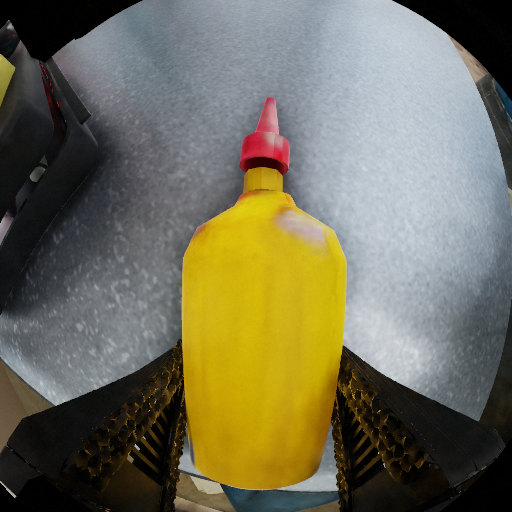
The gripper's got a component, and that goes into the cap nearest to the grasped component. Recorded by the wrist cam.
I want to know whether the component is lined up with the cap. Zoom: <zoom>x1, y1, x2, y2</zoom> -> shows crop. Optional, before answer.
<zoom>170, 120, 350, 300</zoom>
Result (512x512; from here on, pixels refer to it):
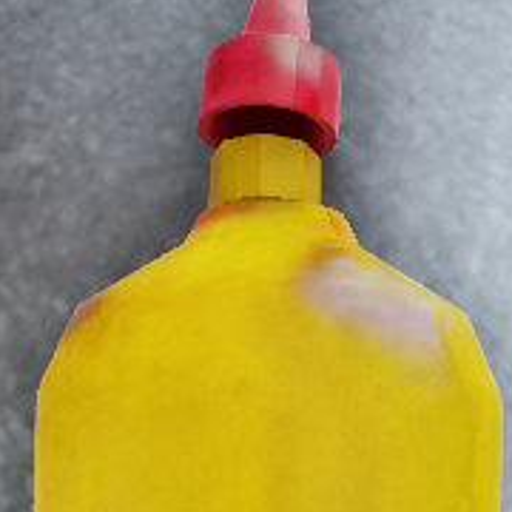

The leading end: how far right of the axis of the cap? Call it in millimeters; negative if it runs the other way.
0.2

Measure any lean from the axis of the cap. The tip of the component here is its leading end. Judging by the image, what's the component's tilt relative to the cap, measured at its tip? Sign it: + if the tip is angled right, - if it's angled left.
-4°

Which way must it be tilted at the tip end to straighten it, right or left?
right

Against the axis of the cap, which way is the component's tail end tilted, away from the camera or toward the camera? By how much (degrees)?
Toward, 1°

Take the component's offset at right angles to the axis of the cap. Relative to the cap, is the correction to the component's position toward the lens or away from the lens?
Toward the lens

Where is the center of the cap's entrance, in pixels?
(267, 134)

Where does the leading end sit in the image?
(265, 158)

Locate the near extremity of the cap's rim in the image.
(270, 104)

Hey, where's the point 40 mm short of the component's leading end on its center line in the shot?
(255, 444)

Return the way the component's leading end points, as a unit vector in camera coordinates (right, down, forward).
[0.04, -0.99, 0.12]

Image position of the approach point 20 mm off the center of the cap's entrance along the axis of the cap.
(251, 268)

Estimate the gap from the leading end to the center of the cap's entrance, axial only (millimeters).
2.8 mm

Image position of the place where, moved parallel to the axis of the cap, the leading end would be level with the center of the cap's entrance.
(267, 141)

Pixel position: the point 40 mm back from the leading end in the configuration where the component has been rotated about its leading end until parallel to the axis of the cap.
(232, 443)

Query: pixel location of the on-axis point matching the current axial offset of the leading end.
(265, 151)

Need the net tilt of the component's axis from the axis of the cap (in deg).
4°
